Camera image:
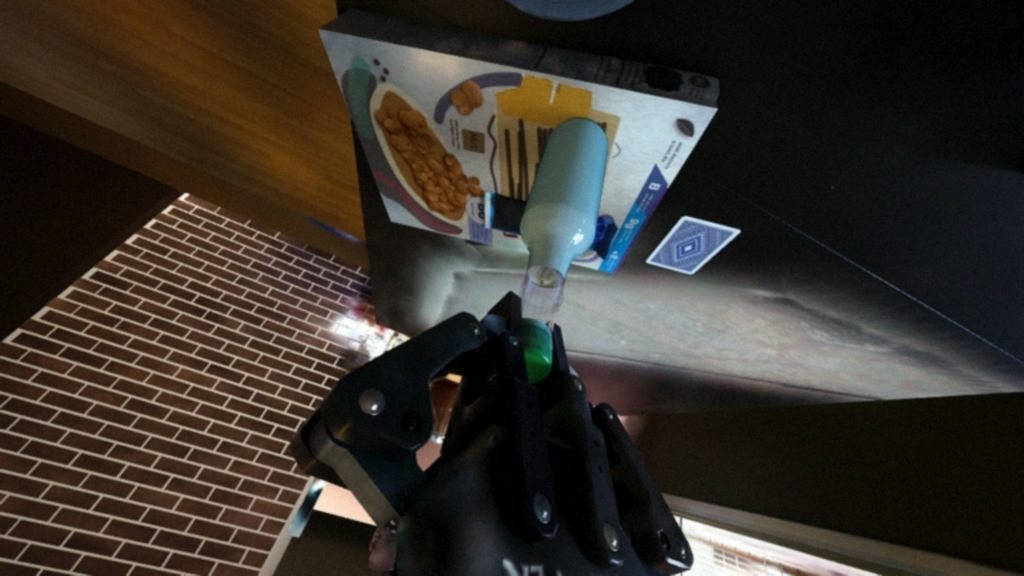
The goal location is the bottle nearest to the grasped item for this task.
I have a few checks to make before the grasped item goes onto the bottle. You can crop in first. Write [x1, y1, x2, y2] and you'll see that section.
[490, 300, 590, 400]
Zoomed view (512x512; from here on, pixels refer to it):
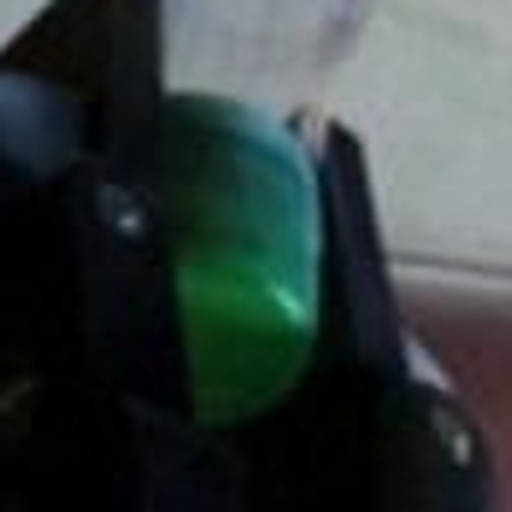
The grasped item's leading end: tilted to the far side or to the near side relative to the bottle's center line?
far side
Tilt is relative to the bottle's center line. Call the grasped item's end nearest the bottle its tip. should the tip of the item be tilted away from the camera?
no
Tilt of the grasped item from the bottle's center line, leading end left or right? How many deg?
8 degrees left
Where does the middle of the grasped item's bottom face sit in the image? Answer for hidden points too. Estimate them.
(187, 184)
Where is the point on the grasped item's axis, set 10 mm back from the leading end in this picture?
(183, 260)
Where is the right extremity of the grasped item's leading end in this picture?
(312, 204)
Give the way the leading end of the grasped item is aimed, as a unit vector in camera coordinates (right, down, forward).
[0.08, -0.59, 0.80]
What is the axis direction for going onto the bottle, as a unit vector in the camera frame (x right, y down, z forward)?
[0.26, -0.83, 0.50]
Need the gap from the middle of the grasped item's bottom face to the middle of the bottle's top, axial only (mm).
6
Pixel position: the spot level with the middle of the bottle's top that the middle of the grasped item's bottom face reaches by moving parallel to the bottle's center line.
(201, 129)
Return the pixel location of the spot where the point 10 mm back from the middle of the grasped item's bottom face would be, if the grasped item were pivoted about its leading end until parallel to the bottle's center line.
(163, 277)
